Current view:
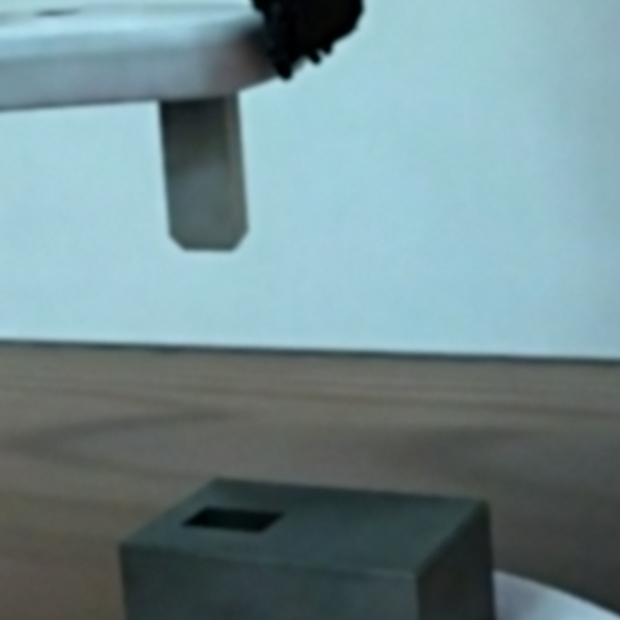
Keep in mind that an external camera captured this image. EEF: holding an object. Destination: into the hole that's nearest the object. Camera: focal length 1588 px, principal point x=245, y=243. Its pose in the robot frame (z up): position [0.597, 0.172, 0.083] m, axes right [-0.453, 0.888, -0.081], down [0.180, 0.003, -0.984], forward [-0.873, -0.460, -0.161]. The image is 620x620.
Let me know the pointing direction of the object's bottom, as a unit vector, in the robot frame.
[-0.05, -0.03, -1.00]
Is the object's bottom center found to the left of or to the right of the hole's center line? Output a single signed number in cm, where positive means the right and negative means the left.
0.0
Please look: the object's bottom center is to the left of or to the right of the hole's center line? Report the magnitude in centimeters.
0.0 cm
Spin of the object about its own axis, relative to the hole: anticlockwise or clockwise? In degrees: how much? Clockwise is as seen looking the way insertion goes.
anticlockwise, 3°
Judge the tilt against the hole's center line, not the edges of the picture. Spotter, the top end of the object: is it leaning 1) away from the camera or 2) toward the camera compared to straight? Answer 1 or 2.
2
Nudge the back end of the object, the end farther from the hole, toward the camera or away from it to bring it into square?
Away from it
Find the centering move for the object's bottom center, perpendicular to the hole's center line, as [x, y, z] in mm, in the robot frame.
[-7.9, -4.5, 0.0]
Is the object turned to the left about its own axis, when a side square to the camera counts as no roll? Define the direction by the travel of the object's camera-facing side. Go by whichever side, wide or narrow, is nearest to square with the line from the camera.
yes
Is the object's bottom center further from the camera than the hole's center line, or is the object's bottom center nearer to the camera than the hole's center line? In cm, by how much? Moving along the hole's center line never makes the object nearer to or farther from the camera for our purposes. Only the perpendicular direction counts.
nearer, 0.9 cm
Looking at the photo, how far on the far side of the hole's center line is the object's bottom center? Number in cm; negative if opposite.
-0.9
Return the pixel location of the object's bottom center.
x=210, y=249
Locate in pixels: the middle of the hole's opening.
x=232, y=519
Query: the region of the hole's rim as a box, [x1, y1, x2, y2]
[178, 506, 286, 533]
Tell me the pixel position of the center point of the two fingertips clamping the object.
x=108, y=68
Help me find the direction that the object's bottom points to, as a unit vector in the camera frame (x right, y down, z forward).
[0.07, 0.97, 0.22]
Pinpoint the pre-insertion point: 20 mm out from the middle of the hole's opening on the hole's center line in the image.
x=218, y=354
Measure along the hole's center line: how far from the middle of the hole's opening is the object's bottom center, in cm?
3.4 cm
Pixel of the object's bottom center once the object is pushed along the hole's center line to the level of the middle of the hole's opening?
x=235, y=546
